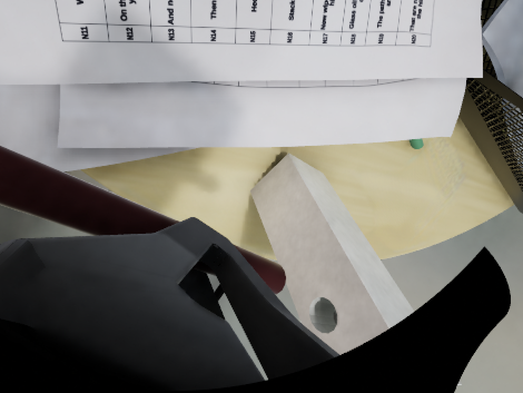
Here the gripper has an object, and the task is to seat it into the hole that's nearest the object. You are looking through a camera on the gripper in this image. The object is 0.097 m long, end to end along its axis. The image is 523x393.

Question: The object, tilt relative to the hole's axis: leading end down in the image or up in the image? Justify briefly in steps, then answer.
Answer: Leading end at (276, 279)
50 mm back along its center line: (162, 236)
If it were straight, that would be at (155, 251)
The difference has a component of 15.9 px up in the image
At about 3.81 px/mm, that's 15.9 / 3.81 = 4.2 mm
Its back end leans asin(4.2 / 50) = 5° that way, so its leading end points down in the image
Answer: down

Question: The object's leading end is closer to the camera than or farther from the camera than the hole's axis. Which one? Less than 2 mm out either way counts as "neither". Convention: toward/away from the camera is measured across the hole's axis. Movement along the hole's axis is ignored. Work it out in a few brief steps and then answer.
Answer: Leading end at (276, 279), hole at (322, 314)
Gap along the axis ≈ 35.1 mm
Pushed straight in, it lands at (330, 291)
Its miss has a component of 6.4 px closer to the camera
Scale that way ≈ 2.09 px/mm
Offset = 6.4 / 2.09 = 3.1 mm
Answer: closer

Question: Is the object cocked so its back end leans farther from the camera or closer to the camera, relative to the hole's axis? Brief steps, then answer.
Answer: Leading end at (276, 279)
50 mm back along its center line: (162, 236)
If it were straight, that would be at (155, 251)
The difference has a component of 2.7 px closer to the camera
At about 1.75 px/mm, that's 2.7 / 1.75 = 1.5 mm
Its back end leans asin(1.5 / 50) = 2° that way, so its leading end points farther from the camera
Answer: closer

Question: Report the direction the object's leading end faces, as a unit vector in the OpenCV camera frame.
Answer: [0.70, 0.44, 0.56]

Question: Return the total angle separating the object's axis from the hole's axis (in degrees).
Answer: 5 degrees
